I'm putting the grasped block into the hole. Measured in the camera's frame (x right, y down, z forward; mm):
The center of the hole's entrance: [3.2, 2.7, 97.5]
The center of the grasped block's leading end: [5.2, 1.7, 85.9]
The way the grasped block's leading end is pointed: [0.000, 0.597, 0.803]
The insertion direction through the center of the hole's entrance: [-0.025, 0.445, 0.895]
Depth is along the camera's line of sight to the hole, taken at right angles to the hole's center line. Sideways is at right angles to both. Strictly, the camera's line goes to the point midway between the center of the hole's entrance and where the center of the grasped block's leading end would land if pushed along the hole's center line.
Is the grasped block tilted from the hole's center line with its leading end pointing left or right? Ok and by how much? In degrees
3° right

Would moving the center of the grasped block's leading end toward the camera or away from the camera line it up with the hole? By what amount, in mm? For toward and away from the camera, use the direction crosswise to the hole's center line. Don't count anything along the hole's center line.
3.9 mm away

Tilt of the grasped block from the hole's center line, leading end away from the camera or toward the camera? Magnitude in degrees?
10° toward

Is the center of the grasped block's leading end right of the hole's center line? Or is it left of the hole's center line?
Right
